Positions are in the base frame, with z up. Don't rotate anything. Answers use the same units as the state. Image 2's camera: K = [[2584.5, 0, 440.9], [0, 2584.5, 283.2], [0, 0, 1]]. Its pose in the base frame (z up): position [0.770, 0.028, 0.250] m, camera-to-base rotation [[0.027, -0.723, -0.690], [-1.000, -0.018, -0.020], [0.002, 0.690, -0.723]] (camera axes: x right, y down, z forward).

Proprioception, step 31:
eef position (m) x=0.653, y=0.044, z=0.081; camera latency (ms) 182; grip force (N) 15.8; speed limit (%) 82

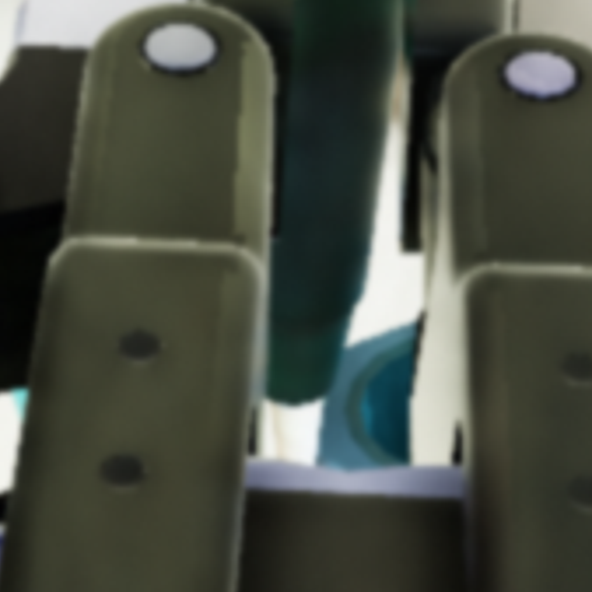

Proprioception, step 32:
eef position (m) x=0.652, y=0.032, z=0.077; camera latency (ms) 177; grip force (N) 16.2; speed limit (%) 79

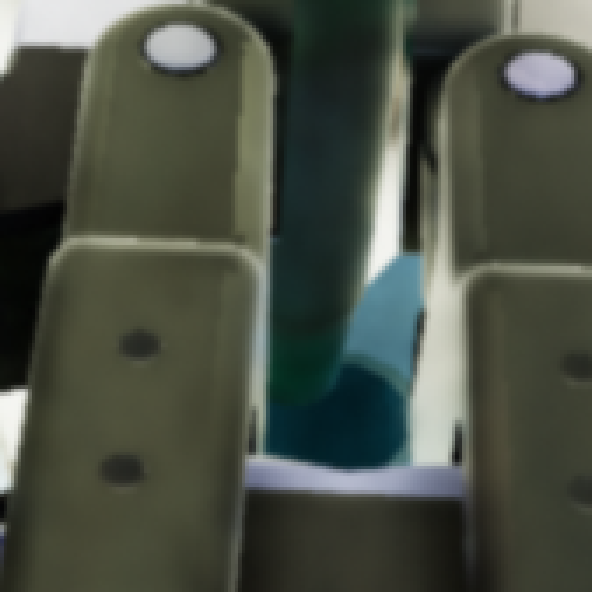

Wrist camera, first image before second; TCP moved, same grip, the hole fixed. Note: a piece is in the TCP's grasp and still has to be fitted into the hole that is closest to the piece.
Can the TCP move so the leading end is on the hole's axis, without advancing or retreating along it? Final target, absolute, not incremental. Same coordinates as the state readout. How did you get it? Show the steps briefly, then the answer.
Now at x=0.652, y=0.032, z=0.077
Move by x=0.000, y=-0.003, z=0.004
x: 0.652 + 0.000 = 0.652
y: 0.032 - 0.003 = 0.029
z: 0.077 + 0.004 = 0.081
=> x=0.652, y=0.029, z=0.081
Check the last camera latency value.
177 ms
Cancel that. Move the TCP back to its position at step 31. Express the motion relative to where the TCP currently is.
x=0.001, y=0.012, z=0.004
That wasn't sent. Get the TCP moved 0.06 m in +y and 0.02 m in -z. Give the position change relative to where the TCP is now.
x=0.000, y=0.060, z=-0.020
